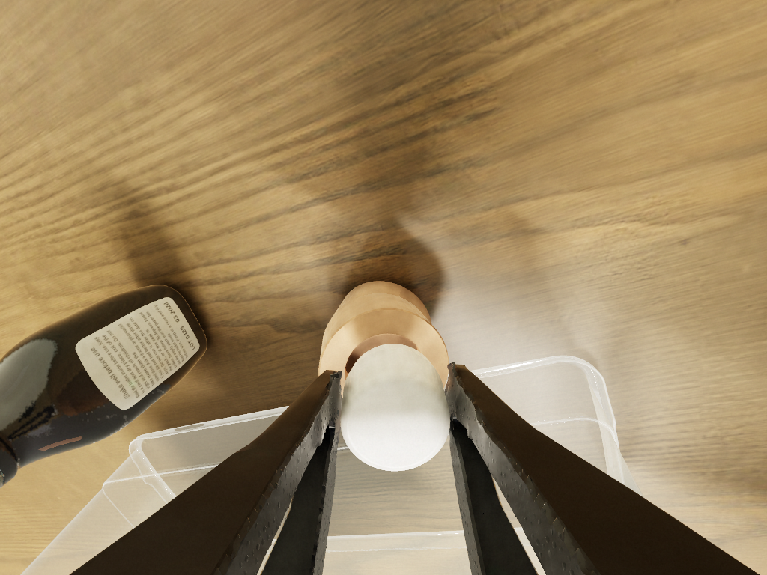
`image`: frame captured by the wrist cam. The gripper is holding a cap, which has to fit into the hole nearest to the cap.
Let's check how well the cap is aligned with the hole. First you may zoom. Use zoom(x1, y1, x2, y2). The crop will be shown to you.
zoom(330, 300, 500, 470)
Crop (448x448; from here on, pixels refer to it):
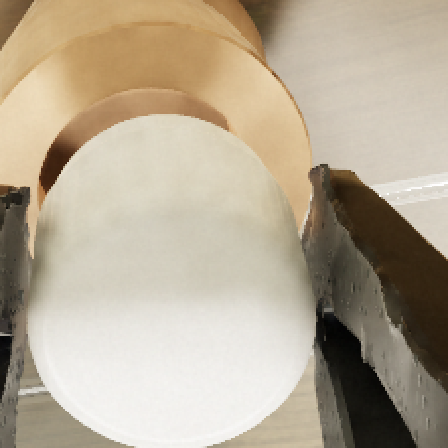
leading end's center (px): (164, 222)
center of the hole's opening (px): (146, 189)
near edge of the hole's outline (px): (115, 93)
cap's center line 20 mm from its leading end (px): (171, 326)
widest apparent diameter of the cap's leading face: 233 px
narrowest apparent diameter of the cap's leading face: 211 px
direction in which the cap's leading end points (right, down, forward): [-0.01, -0.22, 0.98]
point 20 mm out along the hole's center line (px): (170, 267)
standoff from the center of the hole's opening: 18 mm
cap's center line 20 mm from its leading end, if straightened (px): (197, 324)
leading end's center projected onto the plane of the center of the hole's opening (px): (144, 160)
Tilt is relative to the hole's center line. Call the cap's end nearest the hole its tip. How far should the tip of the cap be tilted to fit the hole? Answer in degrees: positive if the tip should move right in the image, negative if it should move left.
-7°
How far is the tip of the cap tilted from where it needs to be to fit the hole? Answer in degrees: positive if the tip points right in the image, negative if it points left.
+7°
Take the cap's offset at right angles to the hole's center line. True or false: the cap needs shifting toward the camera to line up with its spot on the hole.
False
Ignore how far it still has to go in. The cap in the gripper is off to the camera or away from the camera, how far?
To the camera, 5 mm.
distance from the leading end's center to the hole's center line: 5 mm
